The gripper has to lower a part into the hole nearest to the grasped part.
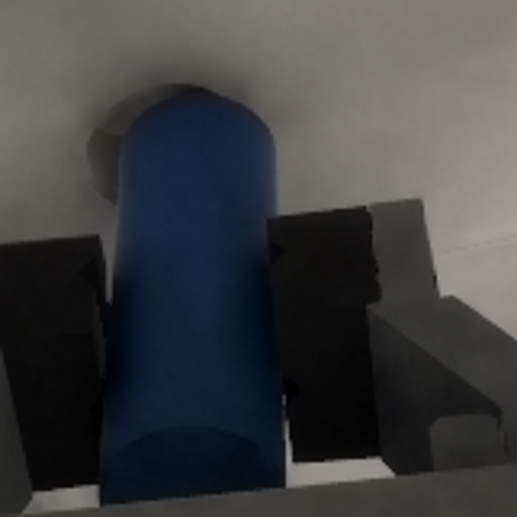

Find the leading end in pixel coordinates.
(198, 155)

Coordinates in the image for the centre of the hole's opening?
(166, 150)

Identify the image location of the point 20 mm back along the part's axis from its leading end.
(197, 276)

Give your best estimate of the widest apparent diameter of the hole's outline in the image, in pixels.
160

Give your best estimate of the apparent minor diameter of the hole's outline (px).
124

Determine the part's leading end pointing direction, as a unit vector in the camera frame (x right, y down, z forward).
[0.01, -0.58, 0.82]

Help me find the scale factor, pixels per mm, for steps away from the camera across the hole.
7.4

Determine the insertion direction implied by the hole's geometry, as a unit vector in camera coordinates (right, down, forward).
[-0.21, -0.60, 0.77]

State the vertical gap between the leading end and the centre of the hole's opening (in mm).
3.5

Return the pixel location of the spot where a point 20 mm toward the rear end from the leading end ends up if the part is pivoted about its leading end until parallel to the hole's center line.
(241, 280)

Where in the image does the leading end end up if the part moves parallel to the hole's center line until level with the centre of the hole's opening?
(191, 135)

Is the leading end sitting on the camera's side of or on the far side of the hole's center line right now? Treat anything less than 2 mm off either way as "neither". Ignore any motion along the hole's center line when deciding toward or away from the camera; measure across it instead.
neither

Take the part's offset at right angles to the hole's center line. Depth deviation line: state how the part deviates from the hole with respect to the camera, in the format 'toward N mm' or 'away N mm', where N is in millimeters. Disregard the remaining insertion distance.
toward 0.9 mm

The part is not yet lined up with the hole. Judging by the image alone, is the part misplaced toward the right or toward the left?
Toward the right

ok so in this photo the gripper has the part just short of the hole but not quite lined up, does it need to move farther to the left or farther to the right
farther to the left

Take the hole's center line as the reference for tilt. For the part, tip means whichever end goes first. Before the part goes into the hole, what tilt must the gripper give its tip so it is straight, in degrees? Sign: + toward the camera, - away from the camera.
+6°

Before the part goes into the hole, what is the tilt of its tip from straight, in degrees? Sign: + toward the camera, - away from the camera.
-6°

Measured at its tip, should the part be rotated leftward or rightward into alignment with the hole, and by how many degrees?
Leftward, 11°

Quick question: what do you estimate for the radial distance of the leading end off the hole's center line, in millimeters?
3.2
